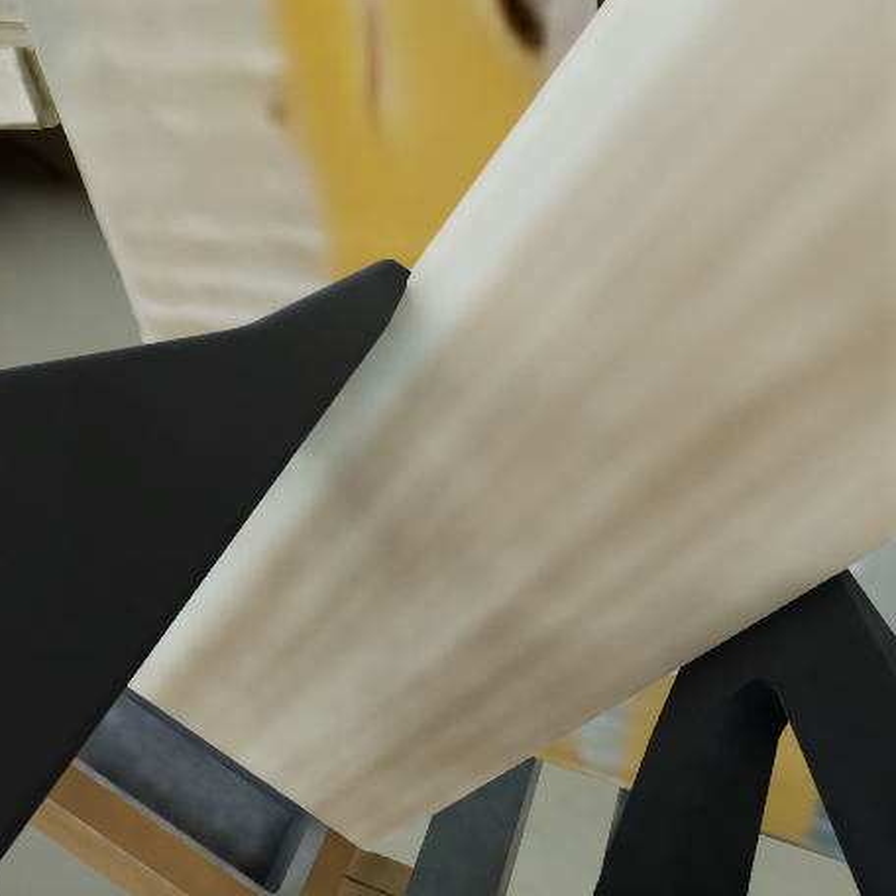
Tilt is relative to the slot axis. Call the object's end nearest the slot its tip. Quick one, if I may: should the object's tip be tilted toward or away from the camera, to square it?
Away
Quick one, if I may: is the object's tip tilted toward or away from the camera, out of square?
Toward
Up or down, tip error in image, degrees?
Down 6°
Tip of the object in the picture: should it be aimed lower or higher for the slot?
higher
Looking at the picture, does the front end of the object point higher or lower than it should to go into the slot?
lower
